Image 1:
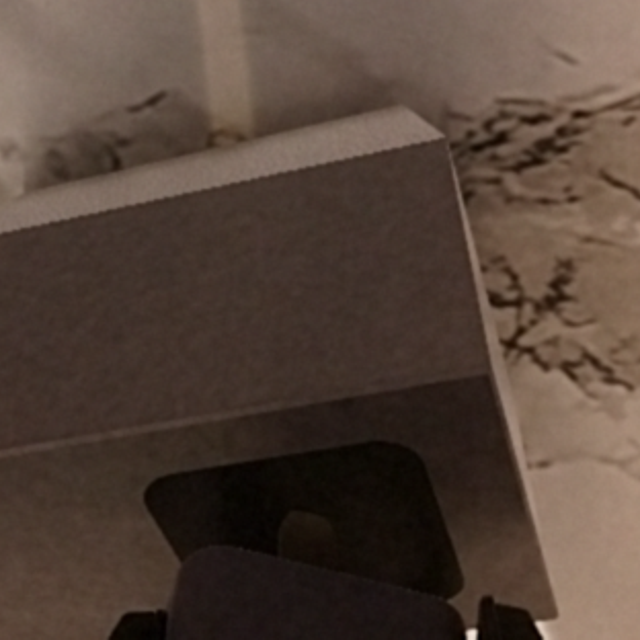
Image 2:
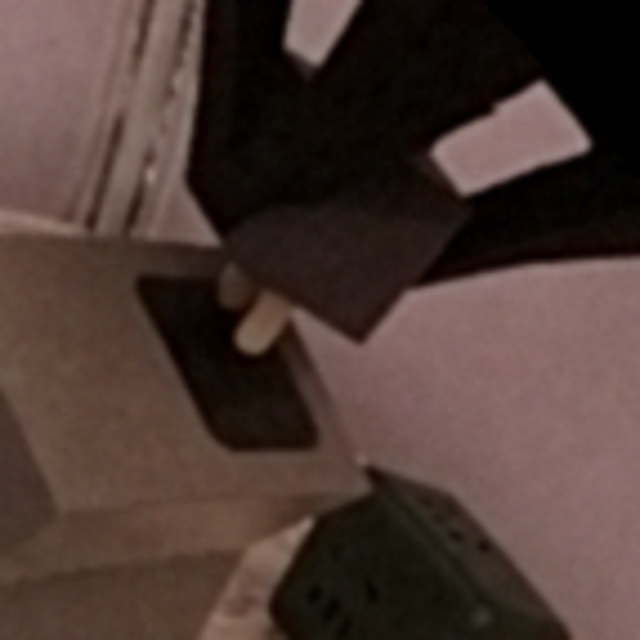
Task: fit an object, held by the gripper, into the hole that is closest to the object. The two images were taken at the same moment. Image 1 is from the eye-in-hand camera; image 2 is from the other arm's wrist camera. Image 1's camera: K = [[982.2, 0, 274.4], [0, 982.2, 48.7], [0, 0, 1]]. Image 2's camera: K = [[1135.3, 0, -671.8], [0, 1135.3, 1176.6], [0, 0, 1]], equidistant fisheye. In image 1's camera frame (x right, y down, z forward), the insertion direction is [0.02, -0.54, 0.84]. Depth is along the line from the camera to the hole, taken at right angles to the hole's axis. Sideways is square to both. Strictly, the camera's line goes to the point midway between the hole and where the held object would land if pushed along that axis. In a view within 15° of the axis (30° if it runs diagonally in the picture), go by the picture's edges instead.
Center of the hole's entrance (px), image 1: (309, 543)
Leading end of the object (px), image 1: (291, 563)
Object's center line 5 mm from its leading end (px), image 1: (291, 599)
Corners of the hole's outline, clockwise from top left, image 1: (129, 480), (413, 434), (471, 599), (223, 632)
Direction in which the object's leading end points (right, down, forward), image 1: [0.02, -0.25, 0.97]
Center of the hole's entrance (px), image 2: (232, 361)
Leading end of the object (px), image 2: (234, 326)
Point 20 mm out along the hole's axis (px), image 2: (304, 313)
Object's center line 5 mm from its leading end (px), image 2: (247, 306)
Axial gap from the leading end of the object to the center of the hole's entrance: 4.9 mm
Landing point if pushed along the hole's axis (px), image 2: (217, 337)
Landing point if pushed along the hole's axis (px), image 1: (292, 522)
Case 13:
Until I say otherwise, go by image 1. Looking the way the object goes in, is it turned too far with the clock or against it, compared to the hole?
With it
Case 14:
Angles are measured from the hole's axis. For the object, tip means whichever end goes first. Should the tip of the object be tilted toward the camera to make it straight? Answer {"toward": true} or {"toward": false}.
{"toward": true}
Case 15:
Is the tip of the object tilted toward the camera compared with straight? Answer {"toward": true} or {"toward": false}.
{"toward": false}
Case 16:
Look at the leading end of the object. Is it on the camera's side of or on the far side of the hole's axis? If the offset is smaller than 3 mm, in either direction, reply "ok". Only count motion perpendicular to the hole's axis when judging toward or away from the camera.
Camera's side
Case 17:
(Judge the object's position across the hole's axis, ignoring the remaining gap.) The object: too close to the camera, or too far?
Too close
